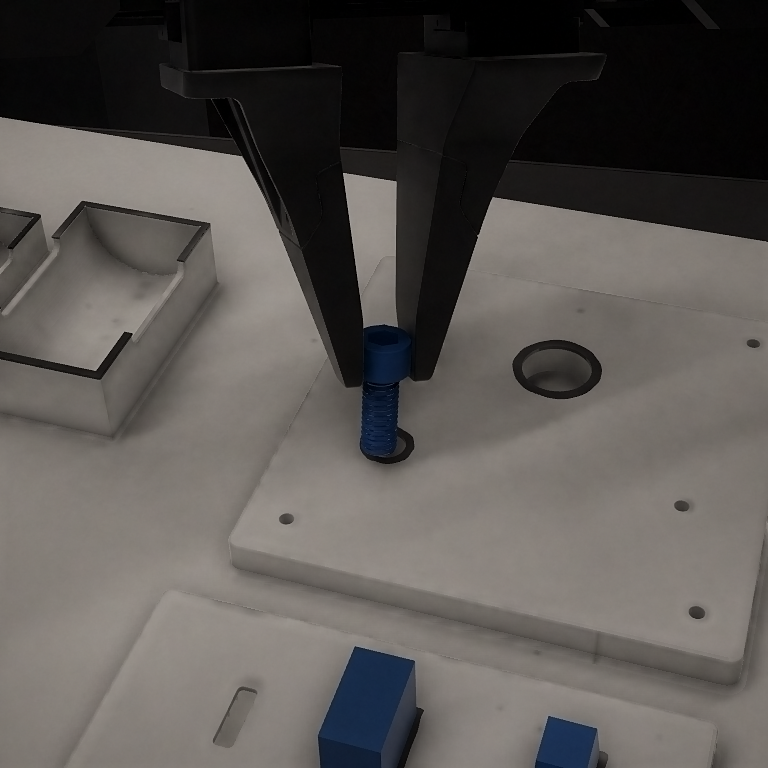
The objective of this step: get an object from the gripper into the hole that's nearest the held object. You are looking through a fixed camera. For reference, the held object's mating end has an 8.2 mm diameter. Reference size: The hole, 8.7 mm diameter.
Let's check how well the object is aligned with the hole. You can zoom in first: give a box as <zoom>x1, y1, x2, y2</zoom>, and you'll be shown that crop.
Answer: <zoom>260, 350, 500, 590</zoom>
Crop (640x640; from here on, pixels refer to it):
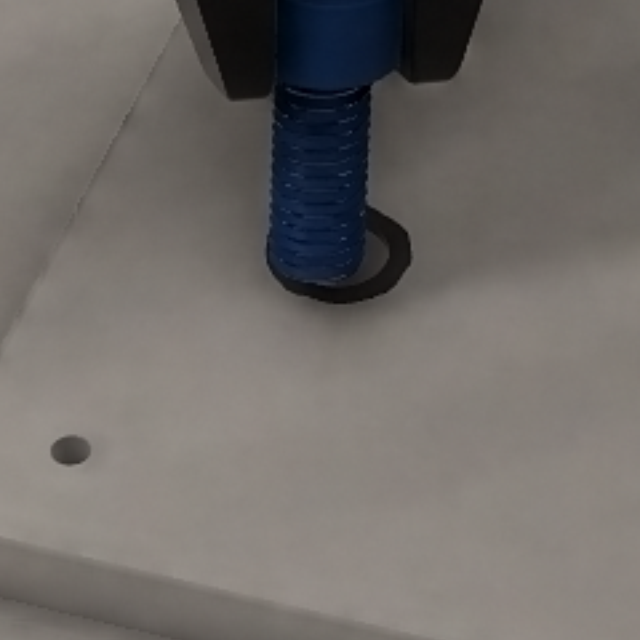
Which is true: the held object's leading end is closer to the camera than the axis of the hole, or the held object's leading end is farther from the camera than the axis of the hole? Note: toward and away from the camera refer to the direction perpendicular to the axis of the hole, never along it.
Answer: closer
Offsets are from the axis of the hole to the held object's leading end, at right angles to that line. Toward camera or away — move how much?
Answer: 5 mm away from the camera.
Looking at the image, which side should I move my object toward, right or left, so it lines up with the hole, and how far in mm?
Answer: Right, 2 mm
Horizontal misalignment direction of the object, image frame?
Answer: left
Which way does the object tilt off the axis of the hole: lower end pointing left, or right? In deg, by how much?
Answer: left, 4 deg
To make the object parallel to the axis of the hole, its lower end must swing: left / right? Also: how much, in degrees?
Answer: right, 4 deg
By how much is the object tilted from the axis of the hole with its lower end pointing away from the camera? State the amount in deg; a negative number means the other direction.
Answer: -11
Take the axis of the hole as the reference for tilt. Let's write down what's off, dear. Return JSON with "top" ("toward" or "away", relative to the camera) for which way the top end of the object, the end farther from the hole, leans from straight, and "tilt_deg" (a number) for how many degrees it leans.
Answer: {"top": "away", "tilt_deg": 11}
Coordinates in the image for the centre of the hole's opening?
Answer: (338, 251)
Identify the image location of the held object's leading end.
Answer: (316, 261)
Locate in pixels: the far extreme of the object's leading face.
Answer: (315, 235)
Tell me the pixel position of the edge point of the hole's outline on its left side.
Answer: (287, 253)
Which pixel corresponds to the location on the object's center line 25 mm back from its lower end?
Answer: (327, 5)
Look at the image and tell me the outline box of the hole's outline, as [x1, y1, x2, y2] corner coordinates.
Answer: [288, 217, 389, 287]
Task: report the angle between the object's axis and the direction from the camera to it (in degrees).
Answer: 57 deg
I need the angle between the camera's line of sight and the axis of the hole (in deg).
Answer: 46 deg
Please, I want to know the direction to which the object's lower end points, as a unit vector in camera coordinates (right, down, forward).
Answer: [-0.04, 0.86, 0.50]
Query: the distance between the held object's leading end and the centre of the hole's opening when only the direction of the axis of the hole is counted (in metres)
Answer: 0.004 m
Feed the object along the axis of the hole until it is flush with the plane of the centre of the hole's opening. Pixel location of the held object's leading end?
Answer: (317, 292)
